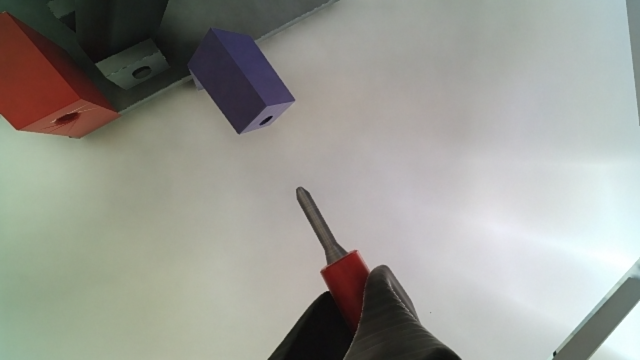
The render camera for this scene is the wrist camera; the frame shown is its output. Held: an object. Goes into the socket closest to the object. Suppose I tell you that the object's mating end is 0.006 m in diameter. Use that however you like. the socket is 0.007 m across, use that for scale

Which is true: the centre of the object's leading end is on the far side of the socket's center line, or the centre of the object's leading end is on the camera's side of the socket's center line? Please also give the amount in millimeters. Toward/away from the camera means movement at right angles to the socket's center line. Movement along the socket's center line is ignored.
Camera's side, 5.1 mm
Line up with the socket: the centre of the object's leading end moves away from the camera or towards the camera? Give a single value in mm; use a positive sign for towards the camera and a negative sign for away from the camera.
-5.1
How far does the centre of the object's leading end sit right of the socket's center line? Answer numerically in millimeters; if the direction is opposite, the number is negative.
-5.6
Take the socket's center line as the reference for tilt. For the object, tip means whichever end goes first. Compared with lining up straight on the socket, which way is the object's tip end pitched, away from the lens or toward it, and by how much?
Away from the lens, 17°
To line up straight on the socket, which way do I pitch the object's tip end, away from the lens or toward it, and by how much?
Toward the lens, 17°
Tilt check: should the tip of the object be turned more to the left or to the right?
left
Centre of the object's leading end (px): (298, 187)
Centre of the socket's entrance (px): (266, 120)
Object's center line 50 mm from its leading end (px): (360, 300)
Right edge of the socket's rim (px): (272, 116)
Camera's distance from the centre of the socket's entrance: 11.5 cm
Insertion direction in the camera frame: [-0.58, -0.81, -0.07]
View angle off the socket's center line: 77 degrees
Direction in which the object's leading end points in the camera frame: [-0.49, -0.84, 0.23]
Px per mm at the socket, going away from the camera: 0.6
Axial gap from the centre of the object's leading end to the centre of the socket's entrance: 31.7 mm
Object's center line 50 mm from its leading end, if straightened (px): (365, 280)
